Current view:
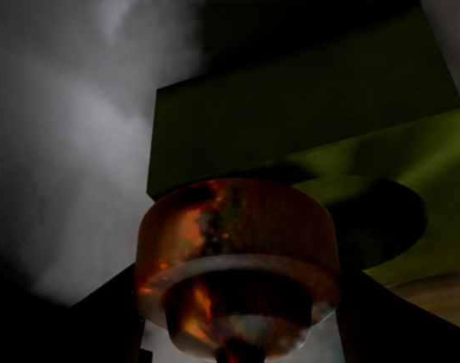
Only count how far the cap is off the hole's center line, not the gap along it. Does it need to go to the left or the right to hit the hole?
right
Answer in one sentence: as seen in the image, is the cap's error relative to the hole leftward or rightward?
Its error is leftward.
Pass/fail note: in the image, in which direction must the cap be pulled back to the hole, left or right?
Right
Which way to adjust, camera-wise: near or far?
Far.
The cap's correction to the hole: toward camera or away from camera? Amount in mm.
Away from camera, 5.9 mm.
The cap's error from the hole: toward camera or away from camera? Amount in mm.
Toward camera, 5.9 mm.
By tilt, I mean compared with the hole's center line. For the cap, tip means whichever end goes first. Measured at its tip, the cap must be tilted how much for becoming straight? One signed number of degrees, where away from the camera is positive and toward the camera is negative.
-2°
